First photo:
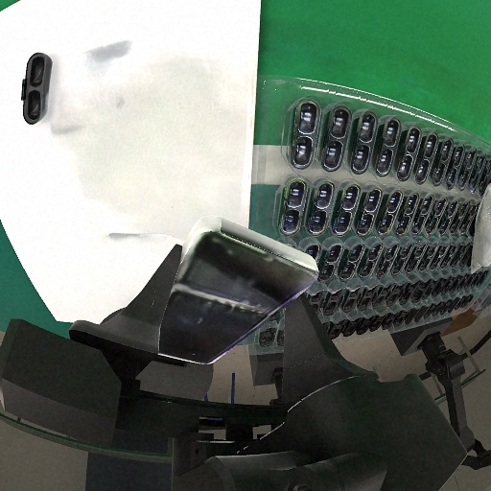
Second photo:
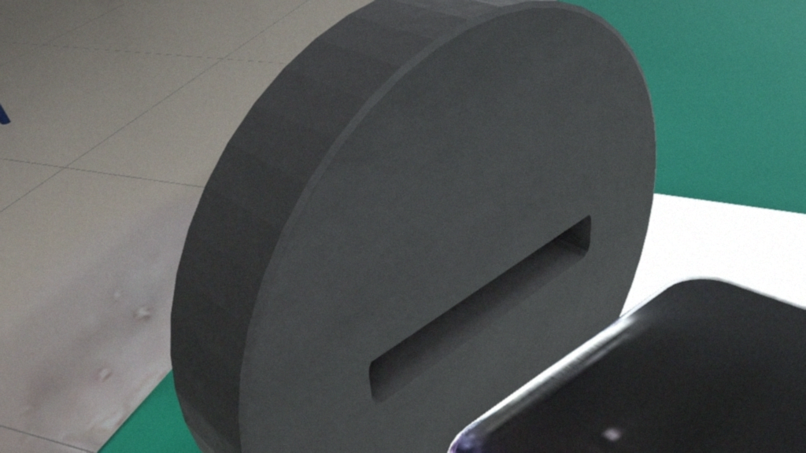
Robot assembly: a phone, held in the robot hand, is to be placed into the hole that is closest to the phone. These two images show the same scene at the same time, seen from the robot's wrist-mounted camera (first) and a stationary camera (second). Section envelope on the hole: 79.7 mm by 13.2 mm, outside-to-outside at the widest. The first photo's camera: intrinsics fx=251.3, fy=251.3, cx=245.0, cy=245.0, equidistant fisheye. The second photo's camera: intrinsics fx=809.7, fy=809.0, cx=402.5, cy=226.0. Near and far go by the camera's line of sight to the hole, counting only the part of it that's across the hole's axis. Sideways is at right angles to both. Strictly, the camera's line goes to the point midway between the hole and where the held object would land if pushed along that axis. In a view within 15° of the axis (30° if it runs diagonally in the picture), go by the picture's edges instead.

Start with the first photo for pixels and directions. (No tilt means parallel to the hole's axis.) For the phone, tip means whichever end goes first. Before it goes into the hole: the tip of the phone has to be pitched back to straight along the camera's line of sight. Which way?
Toward the lens

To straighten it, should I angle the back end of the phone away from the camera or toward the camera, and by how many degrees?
Away from the camera, 6 degrees

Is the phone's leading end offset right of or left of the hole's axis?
Right

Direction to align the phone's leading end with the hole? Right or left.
Left

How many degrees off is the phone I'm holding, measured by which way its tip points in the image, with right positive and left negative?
-5°

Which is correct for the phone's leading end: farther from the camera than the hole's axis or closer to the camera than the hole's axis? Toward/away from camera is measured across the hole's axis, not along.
Closer

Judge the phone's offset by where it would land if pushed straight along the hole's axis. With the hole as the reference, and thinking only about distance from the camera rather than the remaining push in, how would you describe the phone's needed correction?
Further from the camera

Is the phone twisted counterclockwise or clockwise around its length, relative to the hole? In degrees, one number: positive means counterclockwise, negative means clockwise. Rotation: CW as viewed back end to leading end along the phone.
0

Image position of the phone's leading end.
(173, 353)

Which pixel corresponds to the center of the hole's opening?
(153, 355)

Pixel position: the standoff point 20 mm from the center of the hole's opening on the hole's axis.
(156, 347)

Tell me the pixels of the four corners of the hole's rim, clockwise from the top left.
(120, 342), (187, 357), (187, 367), (118, 352)

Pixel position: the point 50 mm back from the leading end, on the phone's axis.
(190, 334)

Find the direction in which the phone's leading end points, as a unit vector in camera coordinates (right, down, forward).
[-0.50, 0.64, 0.58]

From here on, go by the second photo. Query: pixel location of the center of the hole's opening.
(492, 301)

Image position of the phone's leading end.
(572, 370)

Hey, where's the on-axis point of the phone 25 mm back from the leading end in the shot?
(682, 426)

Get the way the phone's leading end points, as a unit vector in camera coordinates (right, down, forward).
[-0.62, -0.27, 0.74]

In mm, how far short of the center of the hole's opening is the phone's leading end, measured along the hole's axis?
35 mm

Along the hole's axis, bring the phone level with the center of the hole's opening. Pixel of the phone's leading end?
(445, 297)

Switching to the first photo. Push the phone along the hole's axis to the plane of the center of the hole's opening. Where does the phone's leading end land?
(166, 366)
